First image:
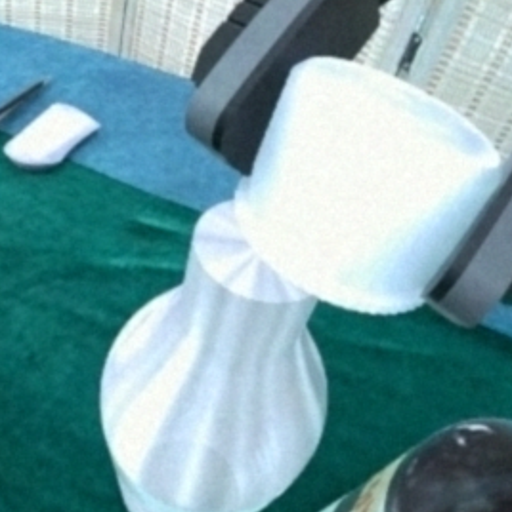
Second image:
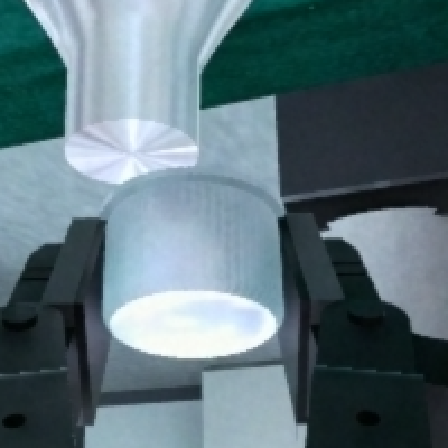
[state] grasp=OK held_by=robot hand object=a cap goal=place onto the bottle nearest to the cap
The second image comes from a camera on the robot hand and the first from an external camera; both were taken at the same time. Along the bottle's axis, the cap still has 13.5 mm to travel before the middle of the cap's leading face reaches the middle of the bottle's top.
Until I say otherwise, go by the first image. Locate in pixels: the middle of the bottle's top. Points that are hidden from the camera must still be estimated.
(264, 245)
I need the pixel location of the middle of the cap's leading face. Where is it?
(342, 228)
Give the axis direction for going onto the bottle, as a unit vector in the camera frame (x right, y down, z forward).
[-0.30, 0.68, 0.67]
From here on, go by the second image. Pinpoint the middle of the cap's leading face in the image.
(192, 218)
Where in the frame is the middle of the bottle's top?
(131, 155)
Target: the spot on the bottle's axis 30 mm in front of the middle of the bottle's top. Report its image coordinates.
(128, 302)
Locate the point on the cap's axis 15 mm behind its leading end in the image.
(192, 290)
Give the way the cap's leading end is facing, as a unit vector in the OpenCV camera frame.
[0.02, -0.86, 0.51]
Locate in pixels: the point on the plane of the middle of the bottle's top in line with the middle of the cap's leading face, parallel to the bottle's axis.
(191, 154)
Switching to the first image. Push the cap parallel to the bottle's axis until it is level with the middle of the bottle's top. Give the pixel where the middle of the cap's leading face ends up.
(315, 282)
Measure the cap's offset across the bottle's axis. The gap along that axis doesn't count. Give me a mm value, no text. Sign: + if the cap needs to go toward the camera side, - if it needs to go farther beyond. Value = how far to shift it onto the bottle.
-3.9
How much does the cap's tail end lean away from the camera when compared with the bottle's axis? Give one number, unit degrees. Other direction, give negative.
7
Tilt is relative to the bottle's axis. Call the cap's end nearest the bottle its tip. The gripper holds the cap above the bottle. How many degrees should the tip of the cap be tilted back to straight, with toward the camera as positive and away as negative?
-7°
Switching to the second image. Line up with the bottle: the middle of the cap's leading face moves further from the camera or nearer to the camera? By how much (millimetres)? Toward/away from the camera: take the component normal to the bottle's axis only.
0.4 mm further
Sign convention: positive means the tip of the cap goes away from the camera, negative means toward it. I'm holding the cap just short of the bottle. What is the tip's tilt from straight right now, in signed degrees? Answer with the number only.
7
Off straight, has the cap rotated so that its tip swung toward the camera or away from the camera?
Away from the camera
